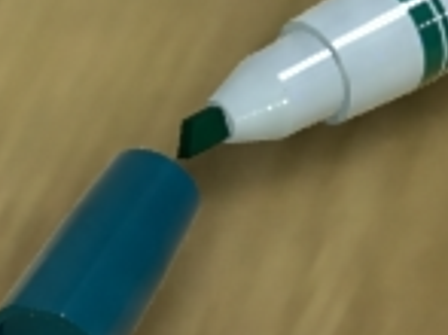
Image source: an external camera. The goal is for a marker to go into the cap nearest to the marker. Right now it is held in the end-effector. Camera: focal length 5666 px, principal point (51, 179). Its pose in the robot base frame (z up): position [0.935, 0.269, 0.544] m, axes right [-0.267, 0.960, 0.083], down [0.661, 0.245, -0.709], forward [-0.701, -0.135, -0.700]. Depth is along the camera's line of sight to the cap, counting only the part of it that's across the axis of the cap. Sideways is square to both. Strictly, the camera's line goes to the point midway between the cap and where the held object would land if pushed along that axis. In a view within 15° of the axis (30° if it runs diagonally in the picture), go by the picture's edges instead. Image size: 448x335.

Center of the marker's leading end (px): (179, 149)
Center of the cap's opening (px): (154, 188)
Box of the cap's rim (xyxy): [110, 150, 197, 225]
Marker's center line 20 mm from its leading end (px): (290, 92)
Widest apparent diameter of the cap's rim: 96 px
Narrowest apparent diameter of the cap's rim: 64 px
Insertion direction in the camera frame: [-0.42, 0.62, -0.66]
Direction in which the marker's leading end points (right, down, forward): [-0.77, 0.40, -0.49]
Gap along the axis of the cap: 8 mm
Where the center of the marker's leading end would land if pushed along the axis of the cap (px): (155, 185)

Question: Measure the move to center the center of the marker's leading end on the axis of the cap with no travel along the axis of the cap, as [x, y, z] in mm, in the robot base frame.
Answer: [0.0, -0.2, -0.6]

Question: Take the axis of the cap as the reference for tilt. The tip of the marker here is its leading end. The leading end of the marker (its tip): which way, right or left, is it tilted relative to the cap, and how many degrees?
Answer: Left, 25°

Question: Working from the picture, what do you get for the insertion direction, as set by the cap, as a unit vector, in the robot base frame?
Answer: [0.99, -0.16, -0.01]

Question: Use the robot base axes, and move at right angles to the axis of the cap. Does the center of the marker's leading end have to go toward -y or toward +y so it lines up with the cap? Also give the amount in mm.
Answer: 0 mm
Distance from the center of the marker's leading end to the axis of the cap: 1 mm
